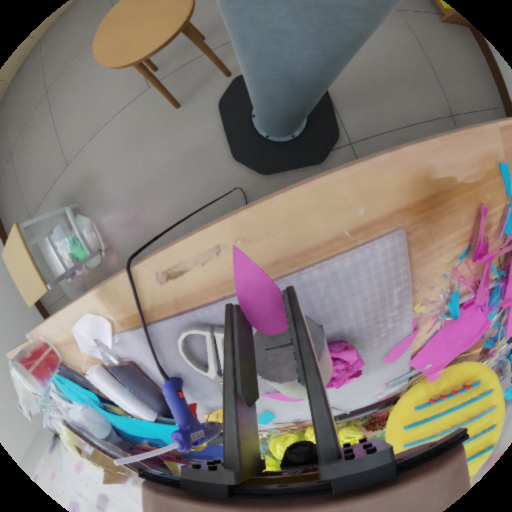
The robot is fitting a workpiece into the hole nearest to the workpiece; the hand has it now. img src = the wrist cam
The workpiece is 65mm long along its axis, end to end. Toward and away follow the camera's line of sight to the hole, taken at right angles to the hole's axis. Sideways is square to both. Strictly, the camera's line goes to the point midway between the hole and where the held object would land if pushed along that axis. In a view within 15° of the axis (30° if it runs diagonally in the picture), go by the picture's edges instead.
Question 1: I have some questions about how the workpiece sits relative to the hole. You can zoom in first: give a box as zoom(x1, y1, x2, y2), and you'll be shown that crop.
zoom(180, 220, 330, 370)
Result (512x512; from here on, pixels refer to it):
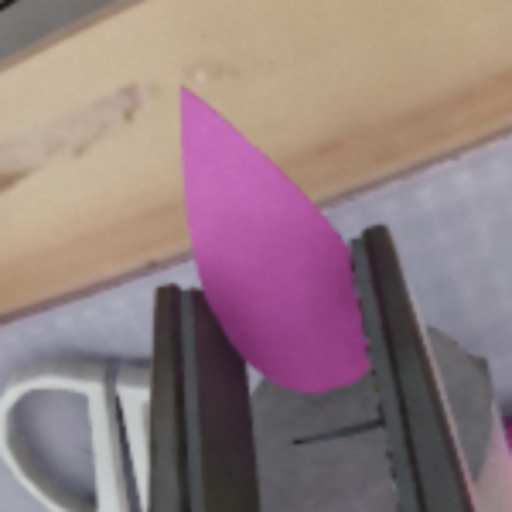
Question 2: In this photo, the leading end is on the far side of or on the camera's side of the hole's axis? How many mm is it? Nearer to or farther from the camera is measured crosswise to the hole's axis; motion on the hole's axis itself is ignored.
2.4 mm to the far side
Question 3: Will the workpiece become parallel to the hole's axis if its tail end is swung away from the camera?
No
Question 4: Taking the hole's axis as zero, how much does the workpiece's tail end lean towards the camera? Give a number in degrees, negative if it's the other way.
-11
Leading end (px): (334, 387)
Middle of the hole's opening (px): (357, 429)
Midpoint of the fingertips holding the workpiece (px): (291, 297)
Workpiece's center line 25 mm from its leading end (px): (285, 291)
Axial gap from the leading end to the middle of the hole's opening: 13.7 mm
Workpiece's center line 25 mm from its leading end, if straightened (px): (285, 315)
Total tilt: 12°
